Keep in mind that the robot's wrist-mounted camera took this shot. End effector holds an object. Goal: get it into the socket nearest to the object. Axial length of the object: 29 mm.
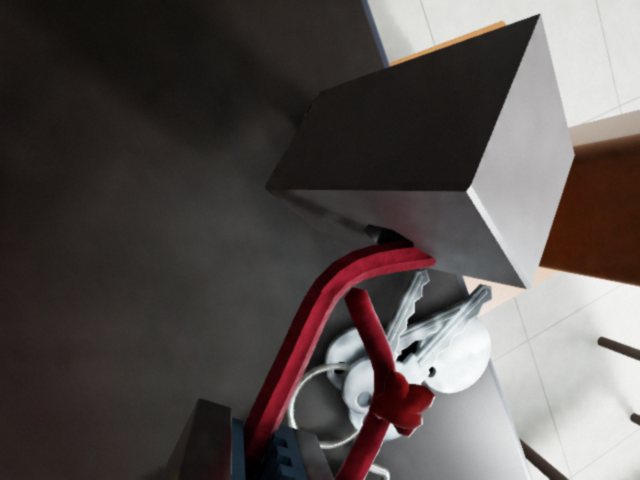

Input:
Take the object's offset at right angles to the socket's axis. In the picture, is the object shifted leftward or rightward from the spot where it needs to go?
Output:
It's shifted leftward.
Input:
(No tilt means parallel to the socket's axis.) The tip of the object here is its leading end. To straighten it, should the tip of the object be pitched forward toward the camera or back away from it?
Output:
The tip should be pitched back away from the camera.
